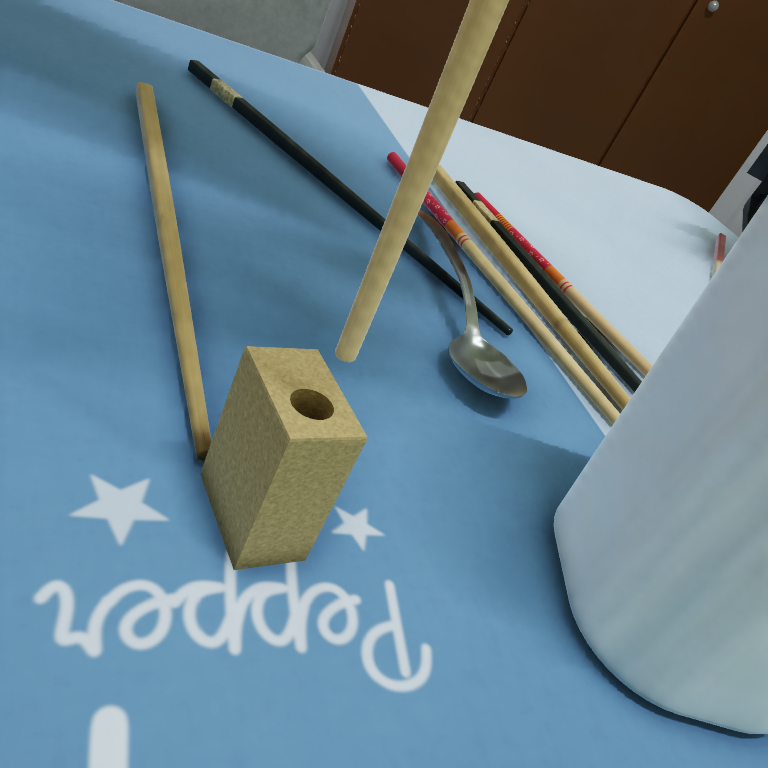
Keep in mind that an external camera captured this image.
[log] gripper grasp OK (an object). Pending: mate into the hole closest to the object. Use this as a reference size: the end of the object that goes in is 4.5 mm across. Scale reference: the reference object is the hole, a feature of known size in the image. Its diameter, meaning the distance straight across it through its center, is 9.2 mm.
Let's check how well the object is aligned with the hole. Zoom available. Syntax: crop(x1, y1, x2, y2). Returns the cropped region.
crop(200, 260, 440, 500)
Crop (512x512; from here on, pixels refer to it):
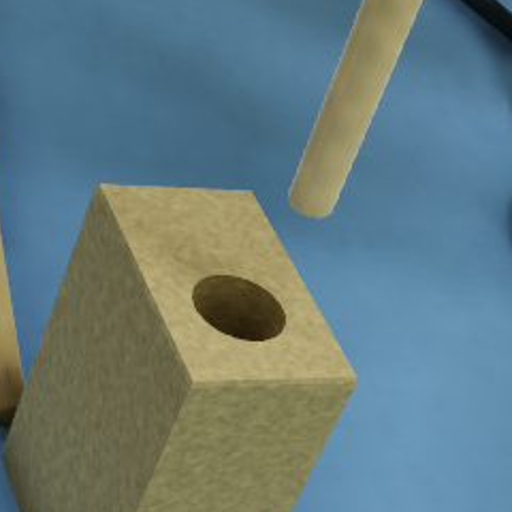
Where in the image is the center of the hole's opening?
(239, 307)
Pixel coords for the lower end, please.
(308, 206)
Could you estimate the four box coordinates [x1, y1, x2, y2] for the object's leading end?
[285, 191, 331, 221]
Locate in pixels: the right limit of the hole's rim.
(284, 327)
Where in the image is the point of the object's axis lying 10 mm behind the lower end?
(345, 115)
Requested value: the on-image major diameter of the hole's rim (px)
99
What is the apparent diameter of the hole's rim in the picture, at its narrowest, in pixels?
59
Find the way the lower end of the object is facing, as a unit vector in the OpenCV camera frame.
[-0.34, 0.75, 0.56]
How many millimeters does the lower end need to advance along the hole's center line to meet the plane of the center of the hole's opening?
13.2 mm
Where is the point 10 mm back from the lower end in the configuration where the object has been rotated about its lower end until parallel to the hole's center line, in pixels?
(349, 115)
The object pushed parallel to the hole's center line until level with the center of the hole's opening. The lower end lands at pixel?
(259, 316)
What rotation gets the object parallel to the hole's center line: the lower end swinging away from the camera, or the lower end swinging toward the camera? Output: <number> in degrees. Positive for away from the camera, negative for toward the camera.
-1
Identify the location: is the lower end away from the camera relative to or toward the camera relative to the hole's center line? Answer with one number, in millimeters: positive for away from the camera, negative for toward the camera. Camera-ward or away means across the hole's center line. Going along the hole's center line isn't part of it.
0.0
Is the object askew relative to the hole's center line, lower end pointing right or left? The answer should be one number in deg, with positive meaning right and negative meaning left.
2
